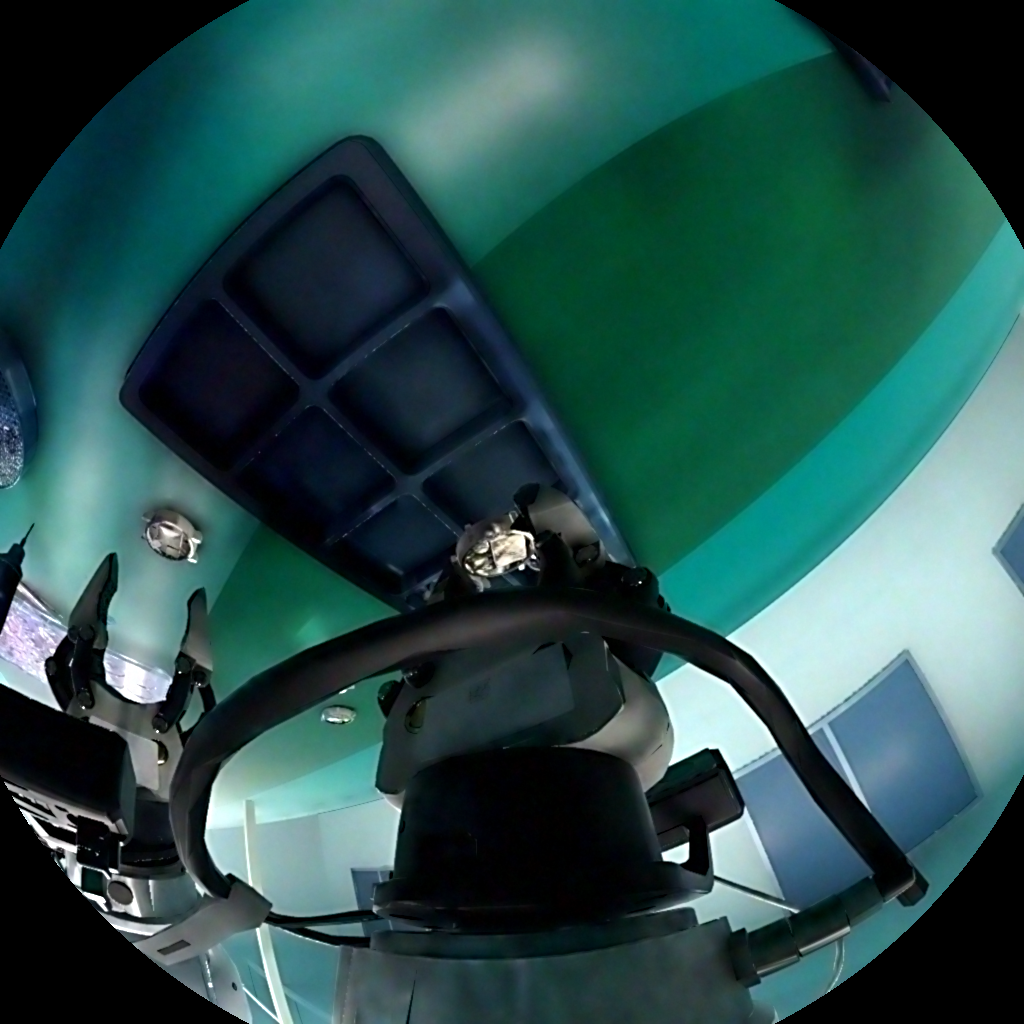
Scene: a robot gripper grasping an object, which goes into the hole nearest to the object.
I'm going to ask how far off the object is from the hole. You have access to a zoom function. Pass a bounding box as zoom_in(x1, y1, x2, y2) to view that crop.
zoom_in(350, 290, 680, 620)
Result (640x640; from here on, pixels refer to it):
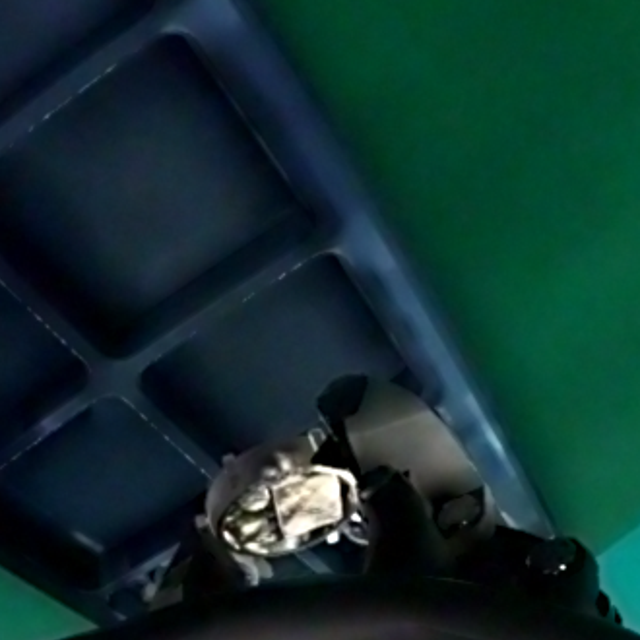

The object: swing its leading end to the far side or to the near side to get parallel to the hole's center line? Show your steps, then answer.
Leading end at [278, 482]
10 mm back along its center line: [290, 516]
If it were straight, that would be at [287, 513]
The difference has a component of 4.0 px to the far side
At about 2.75 px/mm, that's 4.0 / 2.75 = 1.5 mm
Its back end leans asin(1.5 / 10) = 9° that way, so its leading end points to the near side
Final answer: far side

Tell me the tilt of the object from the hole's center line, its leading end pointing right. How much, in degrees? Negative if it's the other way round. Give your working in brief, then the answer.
Leading end at [278, 482]
10 mm back along its center line: [290, 516]
If it were straight, that would be at [287, 513]
The difference has a component of 1.4 px right
At about 4.29 px/mm, that's 1.4 / 4.29 = 0.3 mm
Its back end leans asin(0.3 / 10) = 2° that way, so its leading end points left
Final answer: -2

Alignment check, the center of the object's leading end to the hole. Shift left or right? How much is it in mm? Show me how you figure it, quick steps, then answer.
Leading end at [278, 482], hole at [289, 385]
Gap along the axis ≈ 33.8 mm
Pushed straight in, it lands at [251, 394]
Its miss has a component of 39.1 px left
Scale that way ≈ 3.66 px/mm
Offset = 39.1 / 3.66 = 10.7 mm
Final answer: right, 10.7 mm

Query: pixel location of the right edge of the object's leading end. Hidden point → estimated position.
[348, 456]

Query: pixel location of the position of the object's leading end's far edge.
[292, 519]

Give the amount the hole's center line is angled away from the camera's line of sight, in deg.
41°
